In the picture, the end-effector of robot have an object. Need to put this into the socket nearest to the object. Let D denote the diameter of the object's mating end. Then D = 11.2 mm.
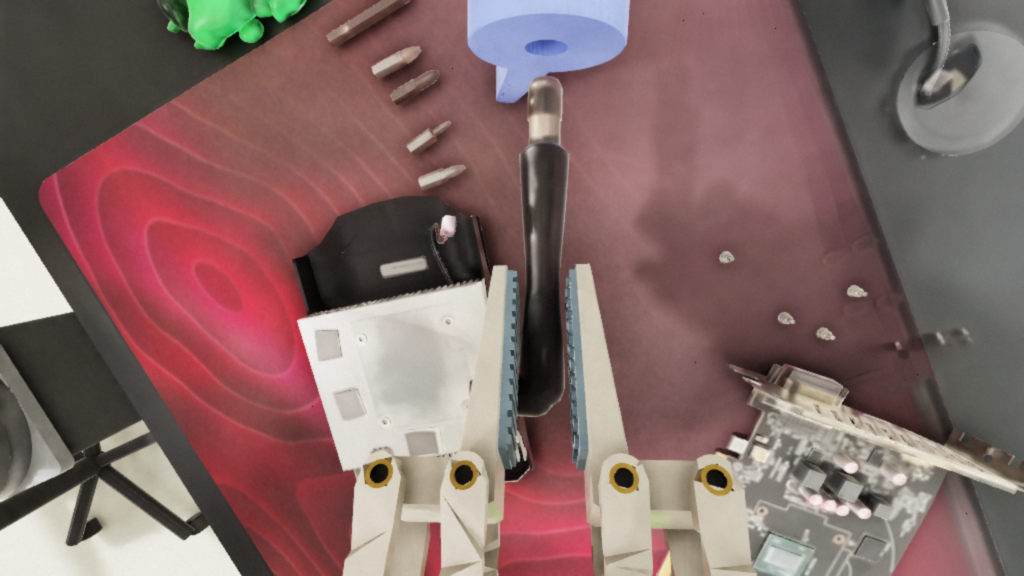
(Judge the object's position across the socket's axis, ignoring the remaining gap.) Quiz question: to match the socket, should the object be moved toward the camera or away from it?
Away from it

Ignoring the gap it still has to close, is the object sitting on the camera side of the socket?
Yes

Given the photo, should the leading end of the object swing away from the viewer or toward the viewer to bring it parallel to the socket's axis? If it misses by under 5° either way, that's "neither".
Toward

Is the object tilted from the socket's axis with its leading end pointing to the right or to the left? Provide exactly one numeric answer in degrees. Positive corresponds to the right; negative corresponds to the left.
-0.6

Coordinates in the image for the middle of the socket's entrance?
(546, 48)

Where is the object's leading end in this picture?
(545, 82)

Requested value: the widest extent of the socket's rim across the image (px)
43 px

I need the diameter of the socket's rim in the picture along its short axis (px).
16 px

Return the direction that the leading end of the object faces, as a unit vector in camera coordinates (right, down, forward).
[0.02, -1.00, -0.01]

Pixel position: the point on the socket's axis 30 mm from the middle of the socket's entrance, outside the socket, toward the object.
(543, 143)

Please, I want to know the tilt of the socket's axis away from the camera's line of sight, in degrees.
71.0°

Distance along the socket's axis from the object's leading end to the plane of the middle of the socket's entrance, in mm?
12 mm

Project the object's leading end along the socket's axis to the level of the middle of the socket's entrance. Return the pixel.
(546, 43)

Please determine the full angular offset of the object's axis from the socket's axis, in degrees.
9.7°
